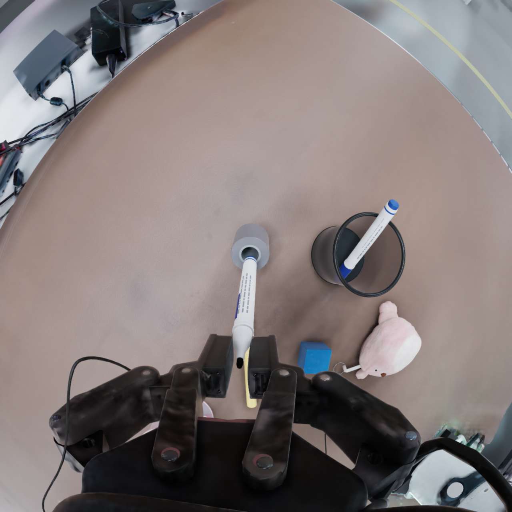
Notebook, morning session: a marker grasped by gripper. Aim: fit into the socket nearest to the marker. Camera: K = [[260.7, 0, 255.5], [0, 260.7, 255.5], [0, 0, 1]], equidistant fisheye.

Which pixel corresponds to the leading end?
[250, 260]
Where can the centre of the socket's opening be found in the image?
[250, 254]
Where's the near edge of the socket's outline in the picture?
[250, 246]
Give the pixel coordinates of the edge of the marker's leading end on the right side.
[255, 260]
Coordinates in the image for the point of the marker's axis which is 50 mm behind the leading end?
[247, 286]
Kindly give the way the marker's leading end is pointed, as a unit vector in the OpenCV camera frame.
[0.03, -0.45, 0.89]
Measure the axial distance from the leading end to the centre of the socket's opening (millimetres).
0 mm
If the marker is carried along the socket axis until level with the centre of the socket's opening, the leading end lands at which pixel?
[250, 260]
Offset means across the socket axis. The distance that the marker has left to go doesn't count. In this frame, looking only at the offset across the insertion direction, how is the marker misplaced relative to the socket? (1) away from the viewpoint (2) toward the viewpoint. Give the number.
1
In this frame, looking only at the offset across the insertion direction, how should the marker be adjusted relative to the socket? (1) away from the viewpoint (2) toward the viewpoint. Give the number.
2
